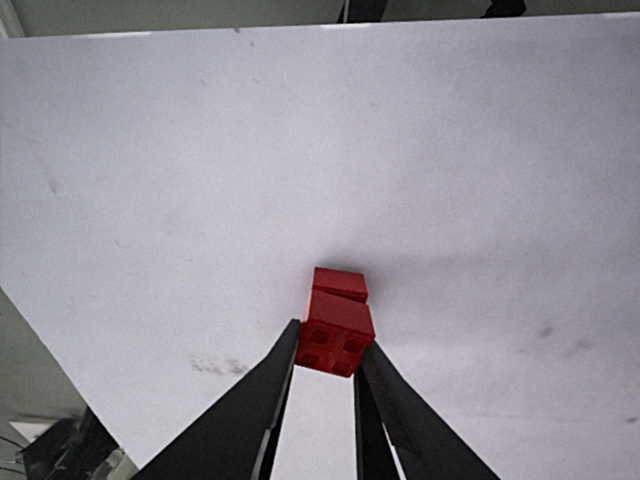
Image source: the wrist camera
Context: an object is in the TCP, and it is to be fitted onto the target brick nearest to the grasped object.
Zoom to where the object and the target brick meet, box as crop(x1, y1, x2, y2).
crop(290, 270, 400, 380)
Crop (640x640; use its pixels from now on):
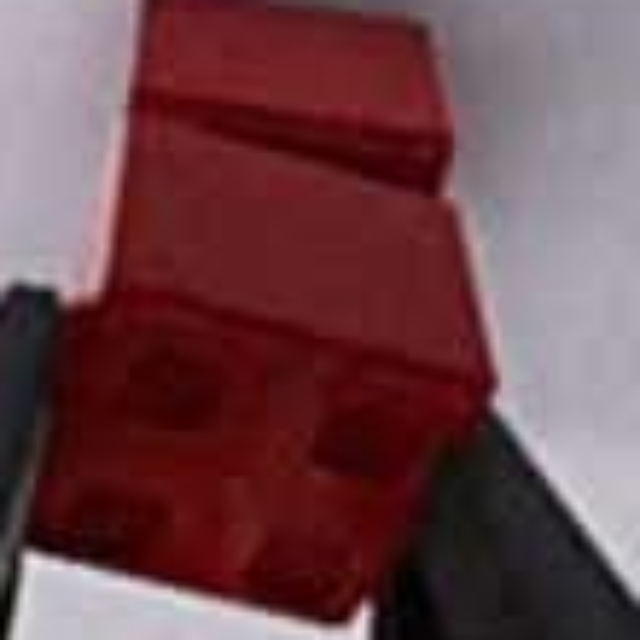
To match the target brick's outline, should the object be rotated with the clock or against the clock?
against
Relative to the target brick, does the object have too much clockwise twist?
Yes.
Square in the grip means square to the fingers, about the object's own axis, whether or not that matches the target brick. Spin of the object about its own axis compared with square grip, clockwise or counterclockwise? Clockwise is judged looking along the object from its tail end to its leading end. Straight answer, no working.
Clockwise
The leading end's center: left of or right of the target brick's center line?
Left
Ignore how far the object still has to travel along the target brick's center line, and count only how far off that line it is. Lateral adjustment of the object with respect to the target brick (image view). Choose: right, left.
Right
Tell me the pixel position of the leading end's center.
[239, 280]
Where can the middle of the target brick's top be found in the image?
[264, 254]
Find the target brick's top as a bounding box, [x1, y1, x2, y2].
[98, 111, 447, 383]
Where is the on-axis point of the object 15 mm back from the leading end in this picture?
[239, 419]
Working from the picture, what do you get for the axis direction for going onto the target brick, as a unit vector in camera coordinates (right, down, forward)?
[0.05, -0.40, 0.91]
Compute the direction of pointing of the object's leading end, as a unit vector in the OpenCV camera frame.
[0.05, -0.41, 0.91]
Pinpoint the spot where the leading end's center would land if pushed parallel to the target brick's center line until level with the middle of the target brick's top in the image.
[239, 254]
